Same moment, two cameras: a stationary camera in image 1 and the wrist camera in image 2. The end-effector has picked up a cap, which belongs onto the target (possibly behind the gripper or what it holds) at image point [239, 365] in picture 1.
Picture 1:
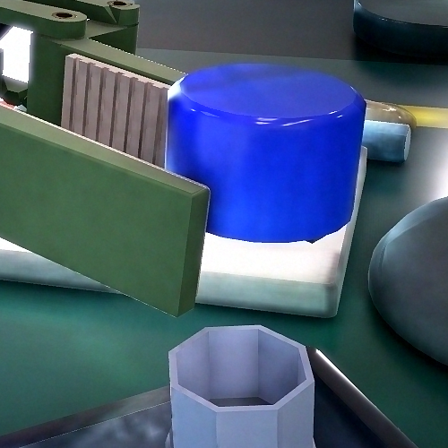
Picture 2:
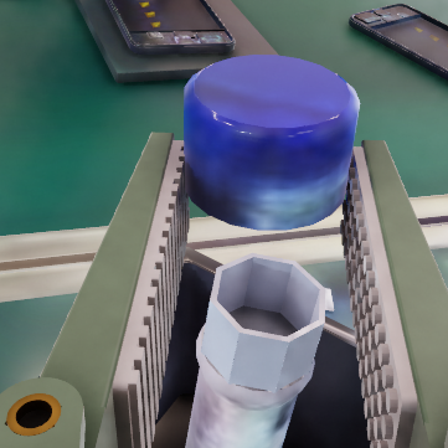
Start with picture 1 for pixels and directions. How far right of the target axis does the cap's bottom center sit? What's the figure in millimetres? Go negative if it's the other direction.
+3.5
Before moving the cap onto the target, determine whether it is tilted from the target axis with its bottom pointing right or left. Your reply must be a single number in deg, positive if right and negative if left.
-4.4
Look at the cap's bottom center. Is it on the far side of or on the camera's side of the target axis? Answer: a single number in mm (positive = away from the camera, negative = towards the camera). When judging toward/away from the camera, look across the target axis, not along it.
+5.7
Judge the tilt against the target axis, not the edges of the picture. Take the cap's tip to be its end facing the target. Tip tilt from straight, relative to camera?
4.2° toward the camera.
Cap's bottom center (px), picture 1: [256, 201]
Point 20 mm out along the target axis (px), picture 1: [238, 278]
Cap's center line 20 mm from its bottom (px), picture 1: [265, 97]
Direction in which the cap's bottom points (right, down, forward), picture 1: [0.00, 0.92, 0.40]
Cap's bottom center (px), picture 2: [264, 179]
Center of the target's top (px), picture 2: [269, 294]
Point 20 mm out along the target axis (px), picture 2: [284, 230]
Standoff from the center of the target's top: 33.0 mm
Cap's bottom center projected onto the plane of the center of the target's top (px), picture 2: [241, 291]
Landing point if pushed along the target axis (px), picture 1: [257, 348]
